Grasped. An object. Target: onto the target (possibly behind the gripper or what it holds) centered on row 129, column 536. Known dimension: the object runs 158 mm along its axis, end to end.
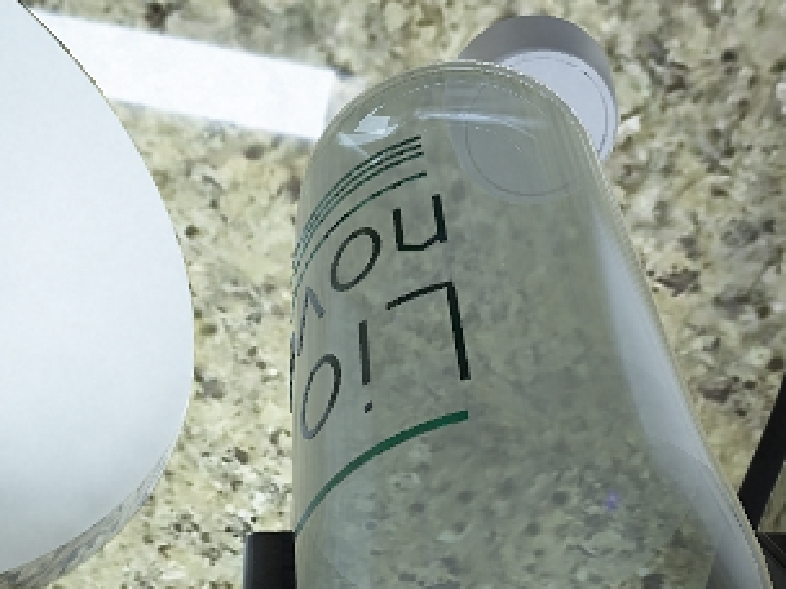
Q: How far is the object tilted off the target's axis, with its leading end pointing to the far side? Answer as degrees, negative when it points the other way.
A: -11
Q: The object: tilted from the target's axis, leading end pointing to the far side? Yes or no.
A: No
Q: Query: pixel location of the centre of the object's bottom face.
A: [446, 195]
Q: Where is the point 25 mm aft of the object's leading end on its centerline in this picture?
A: [459, 271]
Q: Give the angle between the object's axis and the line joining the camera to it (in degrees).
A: 32 deg
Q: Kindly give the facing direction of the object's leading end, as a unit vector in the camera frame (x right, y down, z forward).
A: [0.01, -0.69, 0.72]
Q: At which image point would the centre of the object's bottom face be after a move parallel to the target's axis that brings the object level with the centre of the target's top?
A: [439, 139]
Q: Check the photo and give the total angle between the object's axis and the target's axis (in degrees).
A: 11 deg
